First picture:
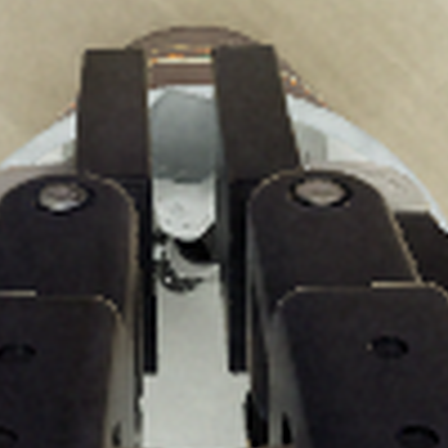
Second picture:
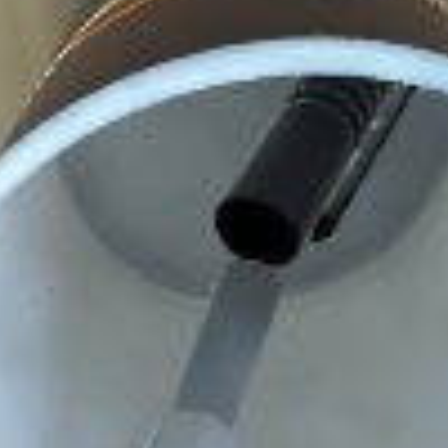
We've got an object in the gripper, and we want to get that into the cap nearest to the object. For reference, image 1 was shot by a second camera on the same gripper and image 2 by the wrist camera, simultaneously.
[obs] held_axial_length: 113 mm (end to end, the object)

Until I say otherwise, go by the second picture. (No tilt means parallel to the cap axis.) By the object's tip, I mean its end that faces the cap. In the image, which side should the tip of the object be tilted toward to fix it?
Right
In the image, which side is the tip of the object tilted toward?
Left
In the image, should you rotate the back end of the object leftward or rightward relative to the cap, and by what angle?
Leftward, 8°
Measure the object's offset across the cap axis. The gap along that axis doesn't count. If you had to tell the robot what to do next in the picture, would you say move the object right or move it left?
I'd say move it left.
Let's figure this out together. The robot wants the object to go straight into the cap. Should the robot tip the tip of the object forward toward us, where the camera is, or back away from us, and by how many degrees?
Forward toward us, 4 degrees.
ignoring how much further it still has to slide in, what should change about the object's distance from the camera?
make it closer
